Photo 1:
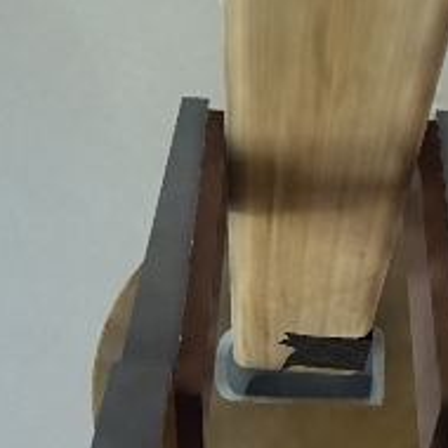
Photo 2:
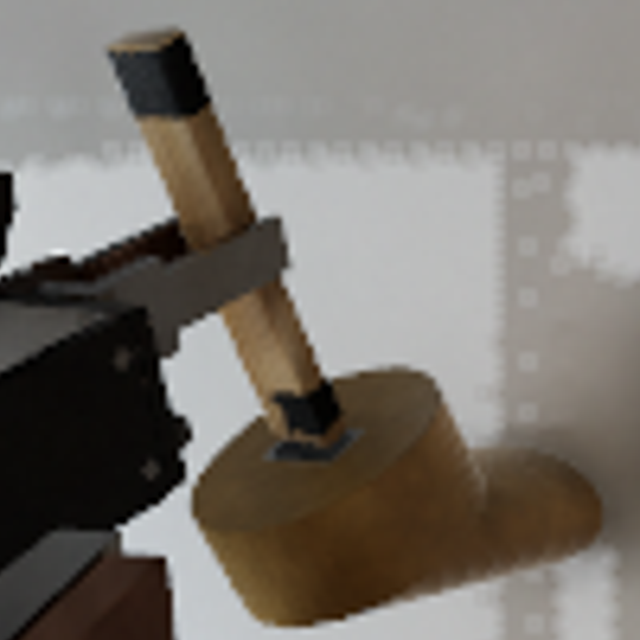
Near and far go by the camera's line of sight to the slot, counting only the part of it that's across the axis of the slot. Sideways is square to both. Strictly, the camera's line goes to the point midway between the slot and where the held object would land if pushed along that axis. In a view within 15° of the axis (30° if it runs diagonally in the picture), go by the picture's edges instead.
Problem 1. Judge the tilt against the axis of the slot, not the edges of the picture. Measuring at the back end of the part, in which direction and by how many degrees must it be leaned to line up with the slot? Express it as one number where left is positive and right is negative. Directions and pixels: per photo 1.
+7°

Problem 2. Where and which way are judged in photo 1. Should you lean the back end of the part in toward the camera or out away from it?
away

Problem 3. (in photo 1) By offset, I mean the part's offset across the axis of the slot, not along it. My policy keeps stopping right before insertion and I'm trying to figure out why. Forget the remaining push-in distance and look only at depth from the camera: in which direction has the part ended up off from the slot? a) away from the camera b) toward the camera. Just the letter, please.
a

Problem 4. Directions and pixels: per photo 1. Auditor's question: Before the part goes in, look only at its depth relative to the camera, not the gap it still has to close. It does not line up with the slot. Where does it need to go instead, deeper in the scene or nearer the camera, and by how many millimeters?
Nearer the camera, 1.5 mm

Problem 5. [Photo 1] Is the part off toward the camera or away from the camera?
away from the camera
